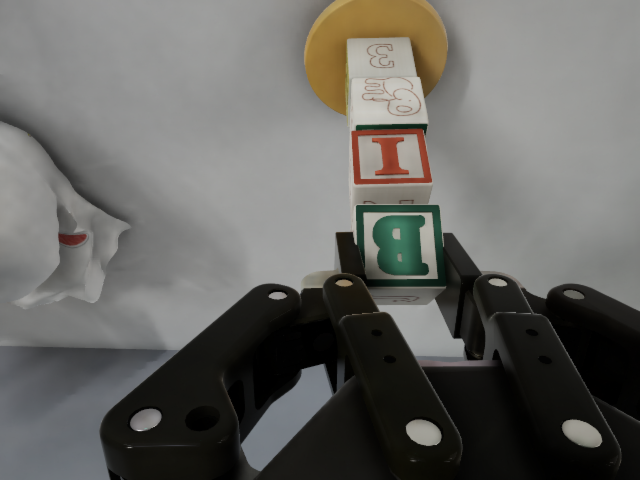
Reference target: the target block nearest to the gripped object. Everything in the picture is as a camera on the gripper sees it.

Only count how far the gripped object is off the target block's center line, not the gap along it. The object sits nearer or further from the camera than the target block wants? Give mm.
Nearer, 5.1 mm.
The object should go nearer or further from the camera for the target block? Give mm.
Further, 5.1 mm.
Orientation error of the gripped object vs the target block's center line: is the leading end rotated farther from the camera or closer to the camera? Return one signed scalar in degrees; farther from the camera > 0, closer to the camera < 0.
-15
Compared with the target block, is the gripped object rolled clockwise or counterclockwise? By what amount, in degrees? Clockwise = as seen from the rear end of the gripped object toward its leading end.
2° clockwise
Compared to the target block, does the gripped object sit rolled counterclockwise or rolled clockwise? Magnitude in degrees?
2° clockwise
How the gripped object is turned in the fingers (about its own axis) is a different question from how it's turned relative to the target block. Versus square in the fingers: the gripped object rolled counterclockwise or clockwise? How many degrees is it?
1° counterclockwise
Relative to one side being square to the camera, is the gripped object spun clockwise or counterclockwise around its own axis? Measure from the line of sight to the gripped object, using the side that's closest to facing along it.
Clockwise
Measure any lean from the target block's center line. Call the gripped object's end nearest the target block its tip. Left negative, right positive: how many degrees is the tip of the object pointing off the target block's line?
3°
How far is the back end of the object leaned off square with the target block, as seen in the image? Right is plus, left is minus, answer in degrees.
-3°
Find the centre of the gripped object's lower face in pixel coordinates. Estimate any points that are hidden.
(391, 218)
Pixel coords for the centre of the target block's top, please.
(389, 210)
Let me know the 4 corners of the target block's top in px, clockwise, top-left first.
(352, 185), (434, 183), (422, 231), (350, 233)
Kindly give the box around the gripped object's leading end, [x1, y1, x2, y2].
[349, 202, 441, 232]
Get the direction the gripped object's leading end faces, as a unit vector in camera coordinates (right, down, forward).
[0.00, -0.95, 0.32]
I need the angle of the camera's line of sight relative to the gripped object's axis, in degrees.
69
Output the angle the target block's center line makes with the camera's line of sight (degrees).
53
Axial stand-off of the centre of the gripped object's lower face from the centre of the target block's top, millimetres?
8.2 mm
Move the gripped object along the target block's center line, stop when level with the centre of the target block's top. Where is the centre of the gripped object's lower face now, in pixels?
(389, 202)
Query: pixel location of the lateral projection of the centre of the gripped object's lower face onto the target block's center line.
(391, 226)
